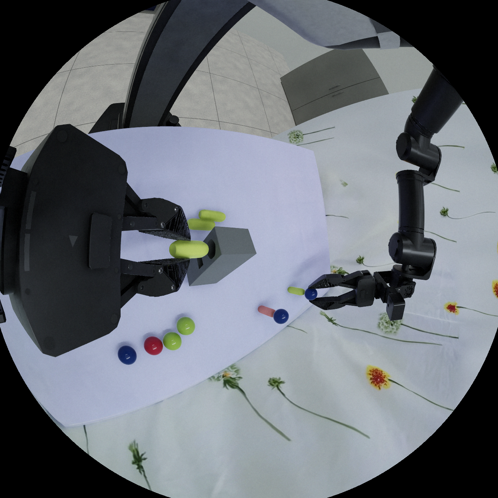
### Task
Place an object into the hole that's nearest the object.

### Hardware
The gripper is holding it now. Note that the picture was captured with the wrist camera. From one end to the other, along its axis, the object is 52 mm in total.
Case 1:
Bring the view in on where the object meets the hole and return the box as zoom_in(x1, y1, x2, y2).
zoom_in(140, 200, 240, 300)
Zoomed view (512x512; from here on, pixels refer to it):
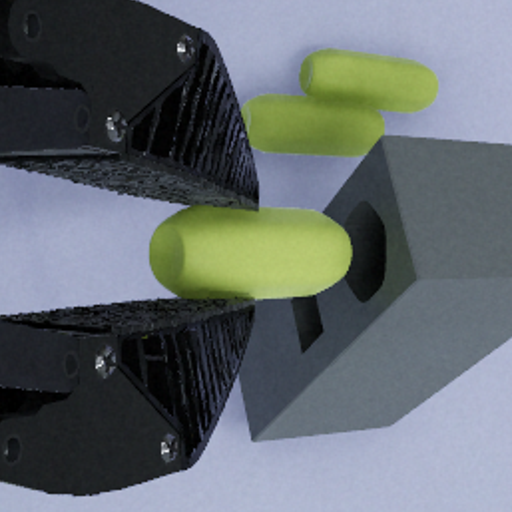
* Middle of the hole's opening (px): (363, 251)
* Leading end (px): (332, 252)
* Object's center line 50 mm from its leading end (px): (174, 253)
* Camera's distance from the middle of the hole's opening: 23.3 cm
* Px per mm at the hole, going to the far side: 1.8
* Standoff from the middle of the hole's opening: 9 mm
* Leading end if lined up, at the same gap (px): (332, 251)
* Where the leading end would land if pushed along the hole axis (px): (362, 252)

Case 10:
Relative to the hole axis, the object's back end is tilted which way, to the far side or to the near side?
Near side

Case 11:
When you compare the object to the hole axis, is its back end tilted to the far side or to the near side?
Near side

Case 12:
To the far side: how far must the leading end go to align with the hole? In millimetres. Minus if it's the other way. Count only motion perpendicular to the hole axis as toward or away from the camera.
0
